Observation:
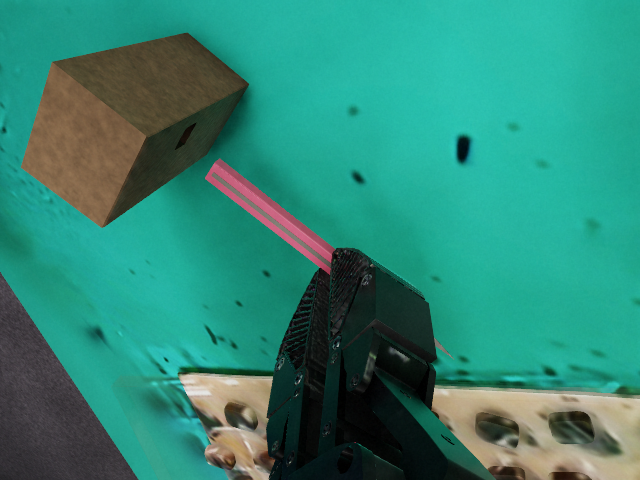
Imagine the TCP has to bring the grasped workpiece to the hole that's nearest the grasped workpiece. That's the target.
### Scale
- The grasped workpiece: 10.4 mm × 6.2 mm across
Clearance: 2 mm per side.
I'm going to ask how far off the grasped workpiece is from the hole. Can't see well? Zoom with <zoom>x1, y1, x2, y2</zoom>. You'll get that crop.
<zoom>110, 50, 260, 200</zoom>
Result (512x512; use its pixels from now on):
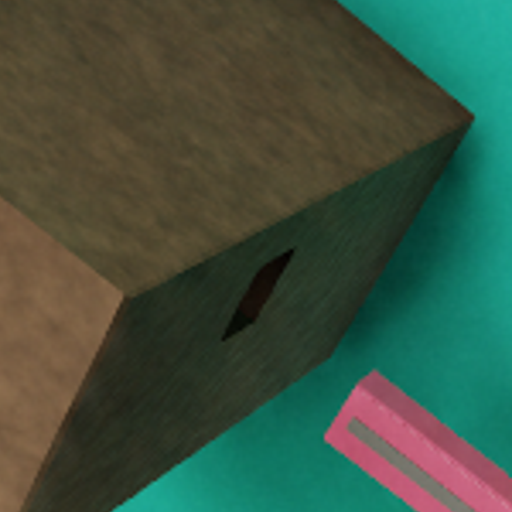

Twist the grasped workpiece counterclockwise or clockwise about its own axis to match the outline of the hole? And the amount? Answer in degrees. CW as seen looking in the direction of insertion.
Counterclockwise, 2°

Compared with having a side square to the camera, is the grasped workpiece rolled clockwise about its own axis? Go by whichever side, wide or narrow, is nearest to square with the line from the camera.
No

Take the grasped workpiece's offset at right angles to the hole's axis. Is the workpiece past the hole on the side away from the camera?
No
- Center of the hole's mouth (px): (256, 295)
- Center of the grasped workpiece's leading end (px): (347, 404)
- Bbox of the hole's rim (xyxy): [216, 245, 297, 345]
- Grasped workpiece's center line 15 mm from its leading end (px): (436, 473)
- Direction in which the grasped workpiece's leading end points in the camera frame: [-0.78, -0.61, -0.12]
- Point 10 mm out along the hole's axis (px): (315, 342)
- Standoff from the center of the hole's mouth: 19.1 mm
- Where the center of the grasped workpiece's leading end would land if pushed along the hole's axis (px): (233, 314)
